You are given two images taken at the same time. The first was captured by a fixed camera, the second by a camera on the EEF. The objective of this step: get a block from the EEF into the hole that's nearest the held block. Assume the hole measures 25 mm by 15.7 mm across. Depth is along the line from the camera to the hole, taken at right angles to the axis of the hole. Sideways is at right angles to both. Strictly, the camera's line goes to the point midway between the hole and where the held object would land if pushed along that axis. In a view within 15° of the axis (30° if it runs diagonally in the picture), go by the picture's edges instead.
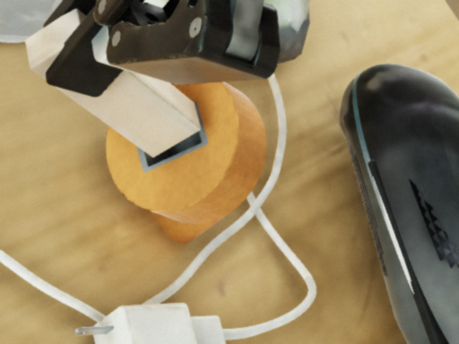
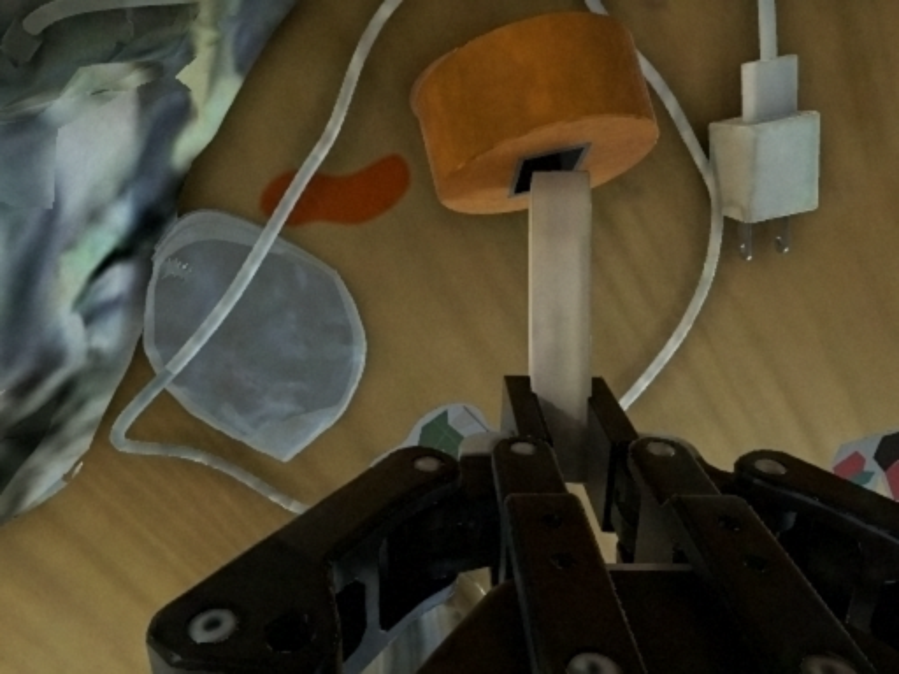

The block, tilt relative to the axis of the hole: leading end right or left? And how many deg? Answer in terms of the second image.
Right, 14°
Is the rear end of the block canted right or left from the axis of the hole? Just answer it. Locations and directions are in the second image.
Left
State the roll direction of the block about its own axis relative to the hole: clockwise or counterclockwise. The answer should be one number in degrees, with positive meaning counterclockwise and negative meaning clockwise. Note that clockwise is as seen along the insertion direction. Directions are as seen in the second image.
+5
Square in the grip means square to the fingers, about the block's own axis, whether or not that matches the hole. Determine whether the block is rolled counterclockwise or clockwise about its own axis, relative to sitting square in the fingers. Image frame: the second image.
Counterclockwise
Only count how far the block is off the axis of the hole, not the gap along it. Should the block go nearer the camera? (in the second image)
No
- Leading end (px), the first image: x=173, y=130
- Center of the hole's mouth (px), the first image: x=169, y=137
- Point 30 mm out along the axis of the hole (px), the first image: x=131, y=118
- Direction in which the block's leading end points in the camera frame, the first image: [0.53, 0.41, 0.75]
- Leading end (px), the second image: x=557, y=185
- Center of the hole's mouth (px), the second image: x=546, y=172
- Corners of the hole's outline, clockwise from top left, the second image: x=523, y=160, x=584, y=146, x=566, y=182, x=513, y=194
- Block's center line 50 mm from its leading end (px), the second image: x=557, y=377
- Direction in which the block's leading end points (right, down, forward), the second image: [0.01, -1.00, 0.08]
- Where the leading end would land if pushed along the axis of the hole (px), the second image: x=552, y=164
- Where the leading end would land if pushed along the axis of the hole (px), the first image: x=180, y=134
